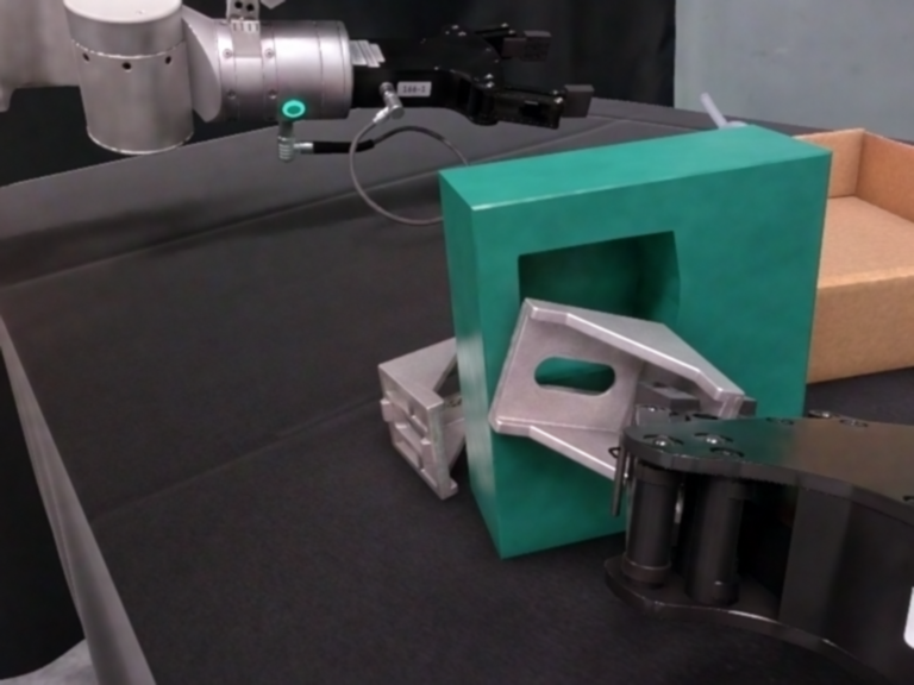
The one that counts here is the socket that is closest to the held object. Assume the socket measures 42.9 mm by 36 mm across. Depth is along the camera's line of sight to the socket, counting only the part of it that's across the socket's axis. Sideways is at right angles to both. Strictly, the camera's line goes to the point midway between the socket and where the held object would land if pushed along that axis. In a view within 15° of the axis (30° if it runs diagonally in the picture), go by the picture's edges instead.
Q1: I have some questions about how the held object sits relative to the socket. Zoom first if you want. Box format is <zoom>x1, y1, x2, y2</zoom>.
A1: <zoom>430, 180, 810, 560</zoom>
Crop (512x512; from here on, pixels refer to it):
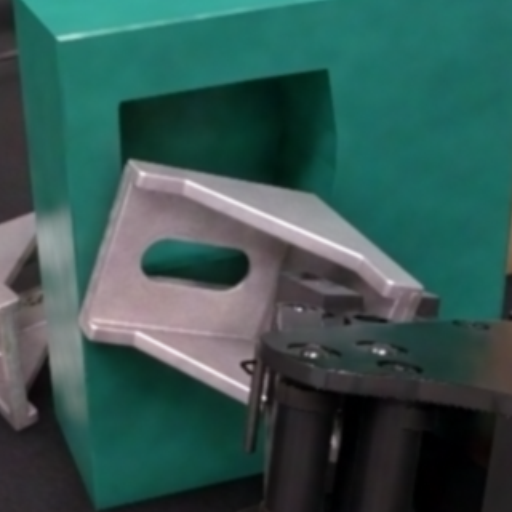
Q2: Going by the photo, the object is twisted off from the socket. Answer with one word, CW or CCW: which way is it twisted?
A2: CW
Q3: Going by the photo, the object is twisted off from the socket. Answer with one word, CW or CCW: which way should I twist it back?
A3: CCW
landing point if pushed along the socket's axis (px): (194, 251)
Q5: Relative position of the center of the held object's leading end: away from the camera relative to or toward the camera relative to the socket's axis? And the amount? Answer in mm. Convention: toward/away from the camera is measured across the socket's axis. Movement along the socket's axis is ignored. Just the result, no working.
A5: away, 8 mm
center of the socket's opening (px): (231, 173)
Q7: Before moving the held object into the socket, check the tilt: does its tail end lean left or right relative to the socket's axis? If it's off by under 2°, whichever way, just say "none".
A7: none
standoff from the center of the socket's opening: 0 mm
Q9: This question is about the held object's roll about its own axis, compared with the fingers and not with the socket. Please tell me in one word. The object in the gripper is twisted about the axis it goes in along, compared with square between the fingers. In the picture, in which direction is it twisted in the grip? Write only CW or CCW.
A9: CW
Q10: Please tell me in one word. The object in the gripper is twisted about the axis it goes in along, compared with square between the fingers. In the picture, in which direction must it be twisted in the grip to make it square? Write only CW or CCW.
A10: CCW
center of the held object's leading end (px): (195, 252)
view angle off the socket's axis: 32.3°
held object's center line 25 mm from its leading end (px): (245, 317)
